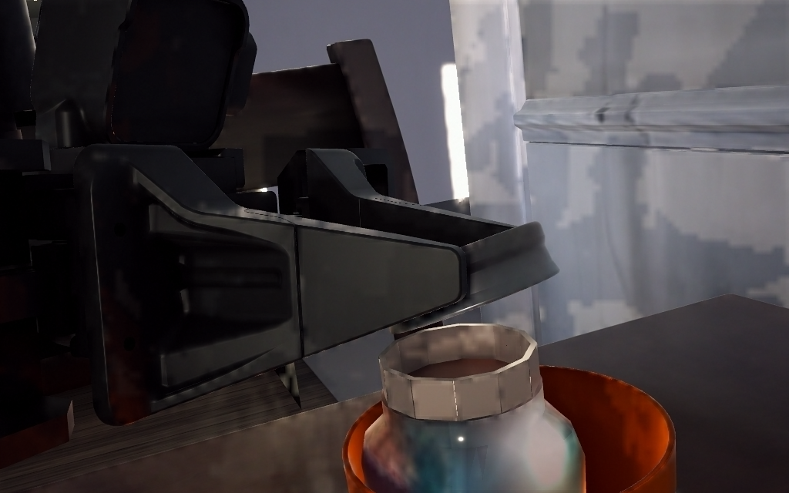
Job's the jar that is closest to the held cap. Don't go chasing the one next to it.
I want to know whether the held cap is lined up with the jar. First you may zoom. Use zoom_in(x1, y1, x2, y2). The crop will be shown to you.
zoom_in(300, 173, 620, 493)
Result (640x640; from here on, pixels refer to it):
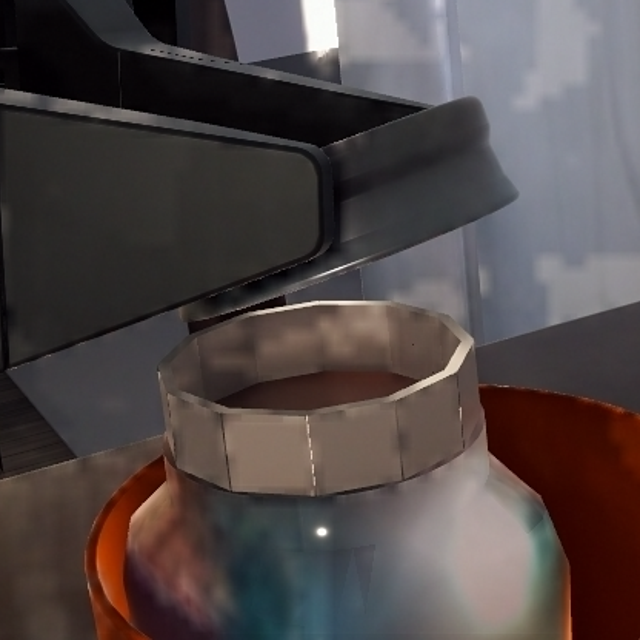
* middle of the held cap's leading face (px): (349, 259)
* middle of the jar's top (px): (312, 352)
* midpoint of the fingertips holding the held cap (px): (405, 180)
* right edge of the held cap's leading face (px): (519, 196)
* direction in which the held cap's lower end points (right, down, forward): [0.35, 0.93, -0.05]
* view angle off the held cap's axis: 87°
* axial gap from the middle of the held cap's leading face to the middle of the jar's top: 8.1 mm
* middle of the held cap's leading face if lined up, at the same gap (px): (305, 284)
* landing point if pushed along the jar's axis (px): (356, 324)
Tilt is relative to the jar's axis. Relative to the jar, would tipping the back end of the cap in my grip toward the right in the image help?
Yes
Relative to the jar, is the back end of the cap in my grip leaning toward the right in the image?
No
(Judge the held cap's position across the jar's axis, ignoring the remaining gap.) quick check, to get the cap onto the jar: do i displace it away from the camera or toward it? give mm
toward the camera, 7.9 mm
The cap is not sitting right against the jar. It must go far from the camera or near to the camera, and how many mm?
Near to the camera, by 7.9 mm.
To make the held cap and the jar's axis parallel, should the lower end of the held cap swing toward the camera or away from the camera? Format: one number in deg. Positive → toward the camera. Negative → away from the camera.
-14
